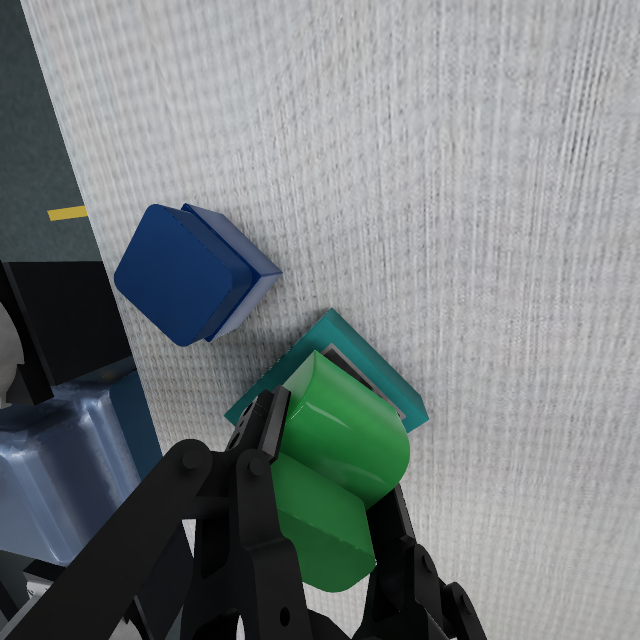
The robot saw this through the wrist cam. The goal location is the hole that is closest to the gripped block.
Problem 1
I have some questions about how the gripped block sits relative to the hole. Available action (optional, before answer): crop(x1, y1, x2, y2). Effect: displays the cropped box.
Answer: crop(130, 250, 430, 550)
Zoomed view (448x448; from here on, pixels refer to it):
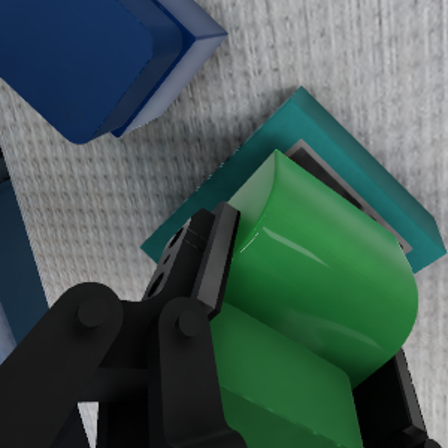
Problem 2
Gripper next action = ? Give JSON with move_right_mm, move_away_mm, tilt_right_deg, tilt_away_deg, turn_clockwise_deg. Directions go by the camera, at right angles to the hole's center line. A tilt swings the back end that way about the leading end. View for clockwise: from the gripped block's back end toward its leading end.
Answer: {"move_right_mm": 5.1, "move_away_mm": 8.8, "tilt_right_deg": -15, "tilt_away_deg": 0, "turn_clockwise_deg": 4}
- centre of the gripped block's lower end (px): (286, 248)
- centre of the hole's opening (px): (302, 236)
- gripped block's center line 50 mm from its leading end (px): (295, 382)
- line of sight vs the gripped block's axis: 40.7 degrees
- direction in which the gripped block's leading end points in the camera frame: [-0.04, -0.31, 0.95]
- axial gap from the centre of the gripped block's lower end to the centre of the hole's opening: 22.0 mm
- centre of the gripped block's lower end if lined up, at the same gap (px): (293, 269)
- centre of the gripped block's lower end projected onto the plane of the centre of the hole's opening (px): (296, 217)
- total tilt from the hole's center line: 14.5 degrees
